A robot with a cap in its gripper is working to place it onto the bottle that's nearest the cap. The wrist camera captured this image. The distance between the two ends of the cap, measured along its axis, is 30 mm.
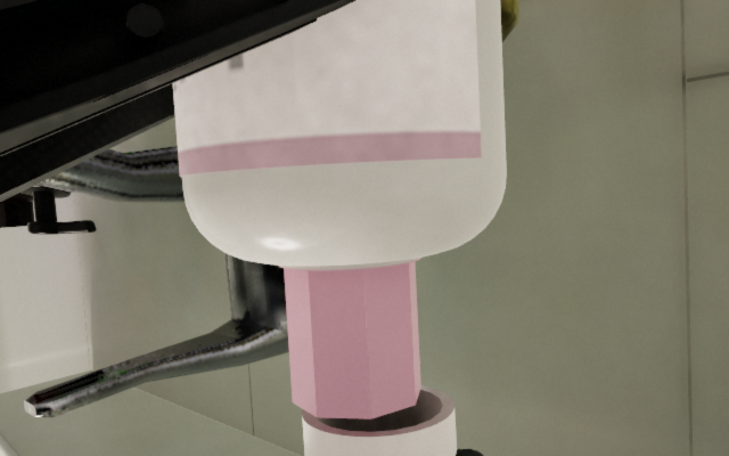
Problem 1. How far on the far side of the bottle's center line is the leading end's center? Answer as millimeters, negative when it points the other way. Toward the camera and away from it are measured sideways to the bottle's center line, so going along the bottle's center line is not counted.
7.6
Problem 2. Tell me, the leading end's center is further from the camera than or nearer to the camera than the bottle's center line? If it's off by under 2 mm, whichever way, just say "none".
further
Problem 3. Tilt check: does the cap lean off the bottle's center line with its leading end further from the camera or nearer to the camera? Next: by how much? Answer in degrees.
1 degree further
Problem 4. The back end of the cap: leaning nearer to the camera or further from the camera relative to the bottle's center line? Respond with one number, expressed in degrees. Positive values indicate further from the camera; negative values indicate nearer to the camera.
-1
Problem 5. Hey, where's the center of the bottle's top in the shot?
x=358, y=395
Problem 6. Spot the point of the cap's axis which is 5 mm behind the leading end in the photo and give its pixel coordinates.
x=379, y=438
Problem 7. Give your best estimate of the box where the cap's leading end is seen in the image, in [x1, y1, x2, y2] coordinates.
[301, 382, 454, 436]
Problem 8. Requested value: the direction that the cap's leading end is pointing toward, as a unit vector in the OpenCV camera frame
[-0.06, -1.00, -0.05]
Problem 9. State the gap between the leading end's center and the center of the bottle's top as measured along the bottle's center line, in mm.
4.7
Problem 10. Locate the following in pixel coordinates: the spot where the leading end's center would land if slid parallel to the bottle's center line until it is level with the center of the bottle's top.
x=376, y=377
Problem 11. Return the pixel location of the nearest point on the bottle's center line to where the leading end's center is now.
x=360, y=427
